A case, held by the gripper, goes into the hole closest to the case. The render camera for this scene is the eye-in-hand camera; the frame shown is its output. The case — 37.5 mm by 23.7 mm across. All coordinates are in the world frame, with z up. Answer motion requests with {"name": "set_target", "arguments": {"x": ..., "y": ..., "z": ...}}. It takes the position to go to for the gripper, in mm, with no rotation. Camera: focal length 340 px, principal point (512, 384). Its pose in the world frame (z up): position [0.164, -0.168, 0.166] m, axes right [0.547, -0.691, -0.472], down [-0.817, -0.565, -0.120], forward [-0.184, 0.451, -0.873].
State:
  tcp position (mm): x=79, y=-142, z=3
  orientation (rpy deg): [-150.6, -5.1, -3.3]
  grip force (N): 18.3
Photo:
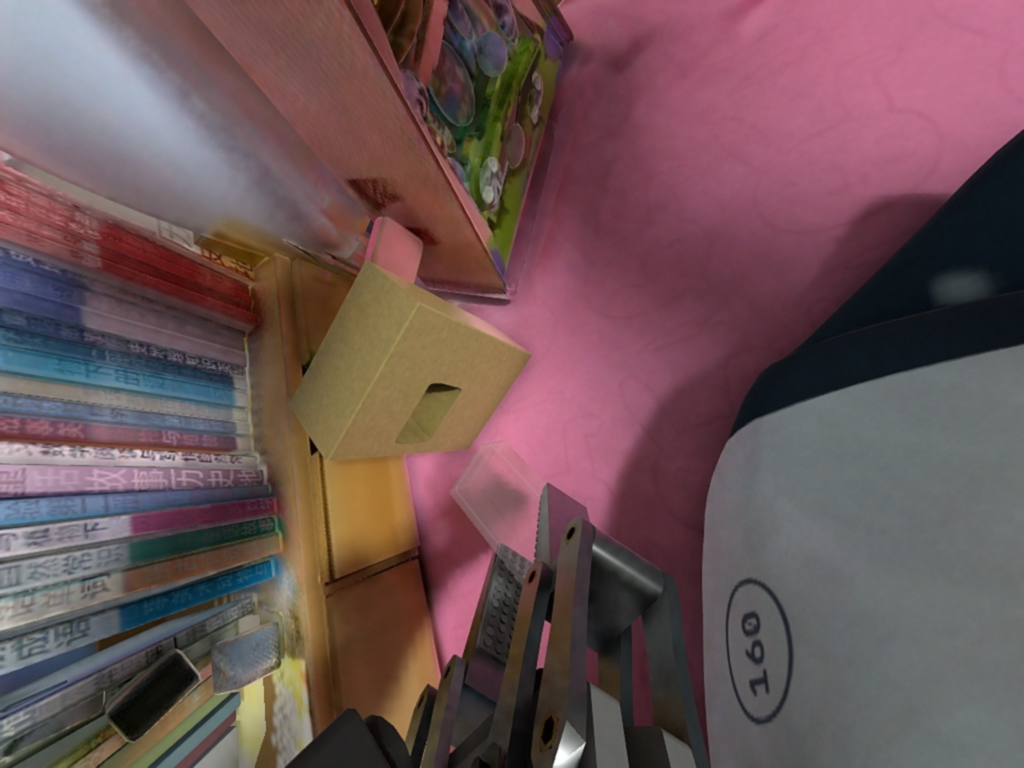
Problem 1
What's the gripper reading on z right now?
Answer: 3

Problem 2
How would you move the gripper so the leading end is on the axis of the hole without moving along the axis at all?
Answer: {"name": "set_target", "arguments": {"x": 87, "y": -142, "z": 18}}
